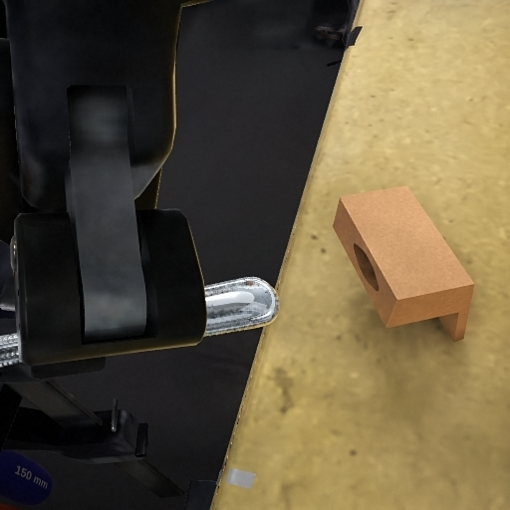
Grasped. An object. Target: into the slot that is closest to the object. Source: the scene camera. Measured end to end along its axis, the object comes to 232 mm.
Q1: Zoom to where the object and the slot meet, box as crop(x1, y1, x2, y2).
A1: crop(180, 140, 450, 410)
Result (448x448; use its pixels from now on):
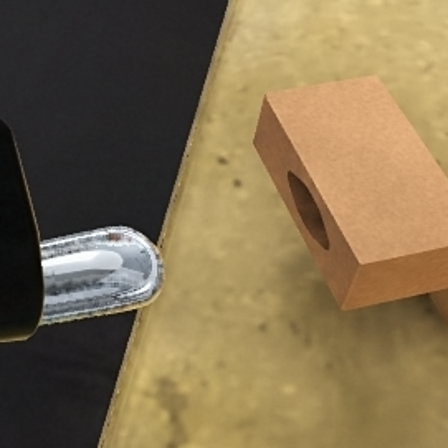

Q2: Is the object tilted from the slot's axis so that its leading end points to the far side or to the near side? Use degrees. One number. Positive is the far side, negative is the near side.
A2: 0.3

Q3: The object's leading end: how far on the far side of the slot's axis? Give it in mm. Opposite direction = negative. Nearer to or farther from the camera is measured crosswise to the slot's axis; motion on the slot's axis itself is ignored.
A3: 5.4

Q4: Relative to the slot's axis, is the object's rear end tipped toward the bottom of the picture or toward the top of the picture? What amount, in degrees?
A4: up, 0.1 degrees

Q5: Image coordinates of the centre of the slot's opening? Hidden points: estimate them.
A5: (307, 209)

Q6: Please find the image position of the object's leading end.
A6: (162, 258)

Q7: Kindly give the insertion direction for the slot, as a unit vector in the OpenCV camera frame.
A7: [0.95, -0.17, 0.24]

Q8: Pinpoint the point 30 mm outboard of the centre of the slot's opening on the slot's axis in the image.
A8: (173, 235)

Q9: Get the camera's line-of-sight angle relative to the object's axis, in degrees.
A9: 74.1 degrees

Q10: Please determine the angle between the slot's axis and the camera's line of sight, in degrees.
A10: 65.7 degrees

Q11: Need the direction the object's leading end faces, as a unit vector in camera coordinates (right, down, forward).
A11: [0.95, -0.17, 0.25]

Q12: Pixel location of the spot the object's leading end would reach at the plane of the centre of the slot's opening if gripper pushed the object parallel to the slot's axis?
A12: (301, 231)
